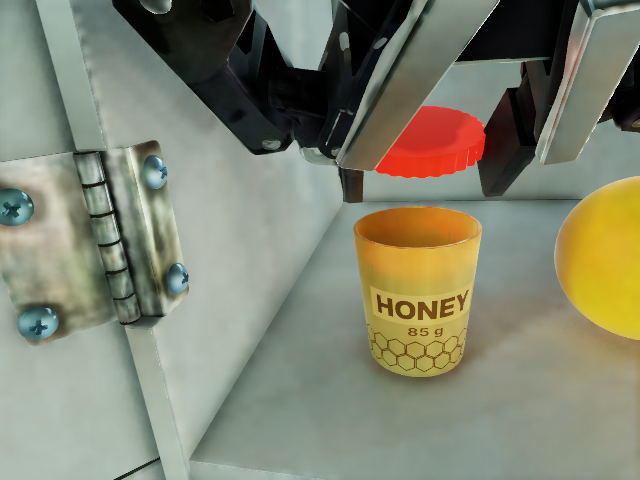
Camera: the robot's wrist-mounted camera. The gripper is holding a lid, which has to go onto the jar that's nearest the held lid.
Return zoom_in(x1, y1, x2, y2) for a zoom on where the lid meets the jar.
zoom_in(270, 70, 520, 320)
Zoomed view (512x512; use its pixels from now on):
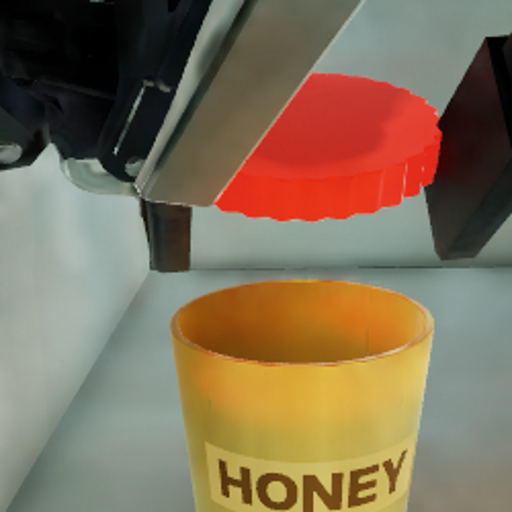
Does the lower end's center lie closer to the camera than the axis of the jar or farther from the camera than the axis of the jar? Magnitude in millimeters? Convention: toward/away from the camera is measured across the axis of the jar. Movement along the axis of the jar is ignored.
22.7 mm farther
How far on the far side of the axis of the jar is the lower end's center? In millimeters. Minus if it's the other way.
22.7
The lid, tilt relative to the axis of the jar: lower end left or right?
Left
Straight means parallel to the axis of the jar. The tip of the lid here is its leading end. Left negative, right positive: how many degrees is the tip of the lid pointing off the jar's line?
-2°
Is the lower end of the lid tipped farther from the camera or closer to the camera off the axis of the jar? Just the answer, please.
Farther
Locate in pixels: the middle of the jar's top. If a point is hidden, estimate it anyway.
x=298, y=317
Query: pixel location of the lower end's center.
x=299, y=158
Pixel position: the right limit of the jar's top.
x=434, y=316
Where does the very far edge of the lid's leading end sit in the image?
x=300, y=106
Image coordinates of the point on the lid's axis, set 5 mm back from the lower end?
x=300, y=133
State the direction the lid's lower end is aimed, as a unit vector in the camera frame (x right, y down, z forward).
[0.08, 0.80, 0.59]
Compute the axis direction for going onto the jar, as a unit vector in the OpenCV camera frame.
[0.08, 0.93, 0.36]
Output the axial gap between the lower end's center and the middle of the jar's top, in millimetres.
23.7
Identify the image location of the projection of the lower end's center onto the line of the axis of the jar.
x=298, y=183
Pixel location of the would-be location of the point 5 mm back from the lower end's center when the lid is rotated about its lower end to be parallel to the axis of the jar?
x=299, y=131
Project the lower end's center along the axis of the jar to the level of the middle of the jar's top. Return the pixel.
x=298, y=278
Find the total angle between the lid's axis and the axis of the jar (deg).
15
